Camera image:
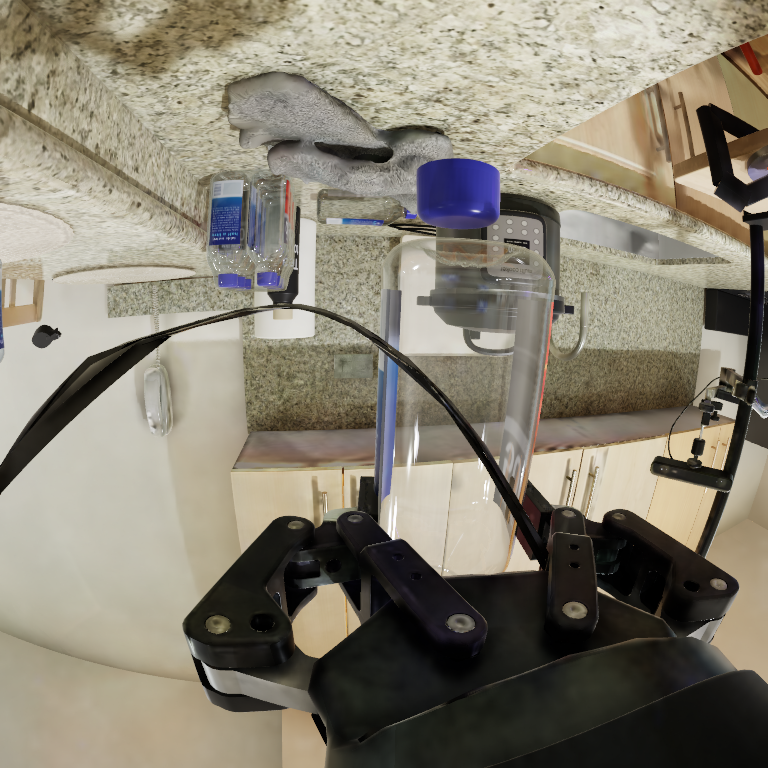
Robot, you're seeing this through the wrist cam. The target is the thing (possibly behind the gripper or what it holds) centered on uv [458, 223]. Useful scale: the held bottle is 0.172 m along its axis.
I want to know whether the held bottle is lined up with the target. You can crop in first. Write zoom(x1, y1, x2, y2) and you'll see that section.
zoom(340, 160, 660, 480)
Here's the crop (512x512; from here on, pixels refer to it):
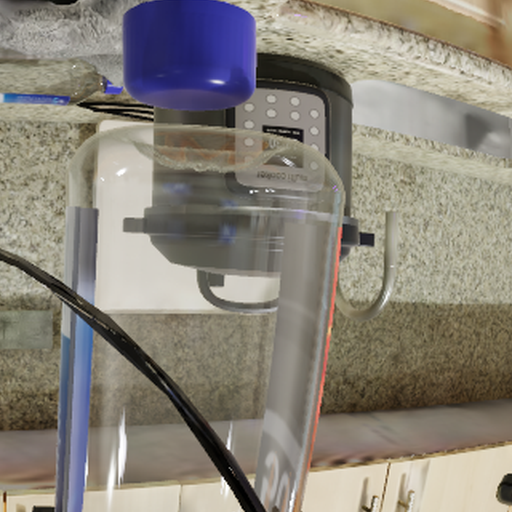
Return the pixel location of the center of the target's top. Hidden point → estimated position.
(189, 101)
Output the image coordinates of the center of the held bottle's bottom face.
(203, 139)
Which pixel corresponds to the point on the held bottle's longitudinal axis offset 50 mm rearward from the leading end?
(190, 346)
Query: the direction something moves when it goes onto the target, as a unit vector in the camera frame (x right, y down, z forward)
[0.02, -0.98, -0.20]
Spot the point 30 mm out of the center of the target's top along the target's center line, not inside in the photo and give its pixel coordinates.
(187, 229)
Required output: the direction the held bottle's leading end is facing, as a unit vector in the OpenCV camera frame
[0.04, -0.97, -0.24]
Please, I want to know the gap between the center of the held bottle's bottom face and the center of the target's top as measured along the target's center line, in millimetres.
8.3 mm
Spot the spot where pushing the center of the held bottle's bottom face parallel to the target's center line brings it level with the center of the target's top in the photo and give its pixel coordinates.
(204, 105)
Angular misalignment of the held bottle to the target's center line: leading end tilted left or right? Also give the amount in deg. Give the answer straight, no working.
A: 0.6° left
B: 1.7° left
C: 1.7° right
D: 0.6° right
C
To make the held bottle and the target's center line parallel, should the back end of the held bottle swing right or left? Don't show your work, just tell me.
Right
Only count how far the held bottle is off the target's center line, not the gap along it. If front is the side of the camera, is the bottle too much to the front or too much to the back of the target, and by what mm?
Too much to the back, 4.5 mm.
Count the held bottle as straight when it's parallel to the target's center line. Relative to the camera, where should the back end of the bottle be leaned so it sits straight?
Toward the camera
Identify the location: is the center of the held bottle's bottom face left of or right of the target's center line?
Right
